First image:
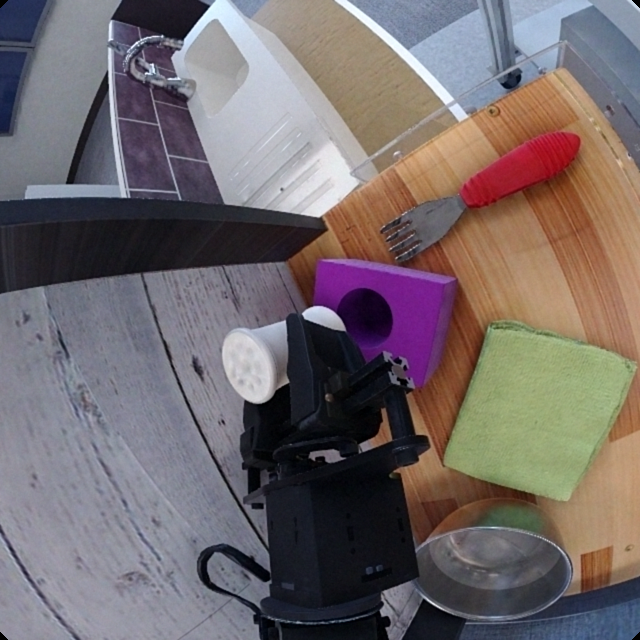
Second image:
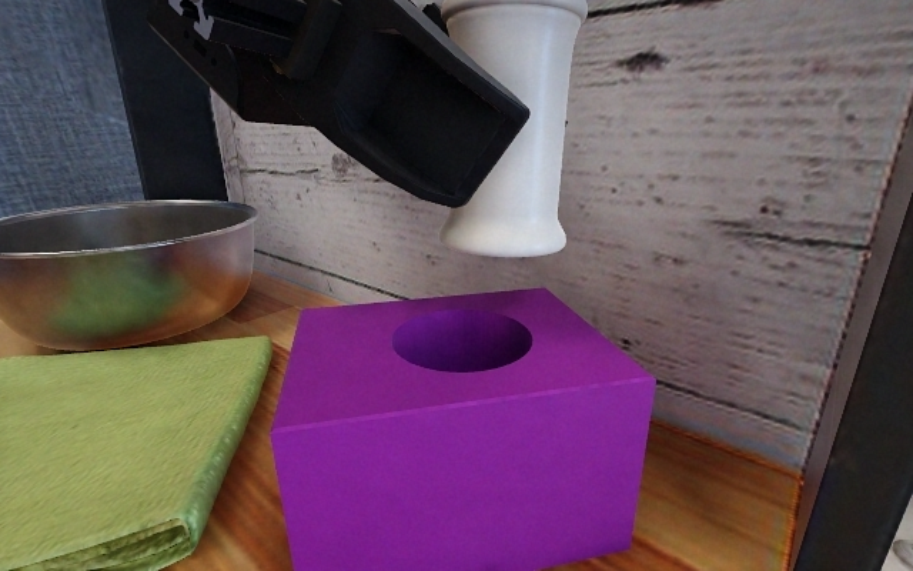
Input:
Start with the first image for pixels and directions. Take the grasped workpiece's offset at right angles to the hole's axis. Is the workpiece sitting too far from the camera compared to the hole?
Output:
Yes
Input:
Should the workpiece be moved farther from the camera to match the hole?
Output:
No
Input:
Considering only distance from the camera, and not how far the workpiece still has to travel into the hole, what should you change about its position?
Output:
Move it closer to the camera
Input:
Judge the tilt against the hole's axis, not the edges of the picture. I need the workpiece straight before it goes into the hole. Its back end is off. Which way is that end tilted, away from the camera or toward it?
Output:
Away from the camera.
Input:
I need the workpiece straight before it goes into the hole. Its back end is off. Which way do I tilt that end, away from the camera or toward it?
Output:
Toward the camera.
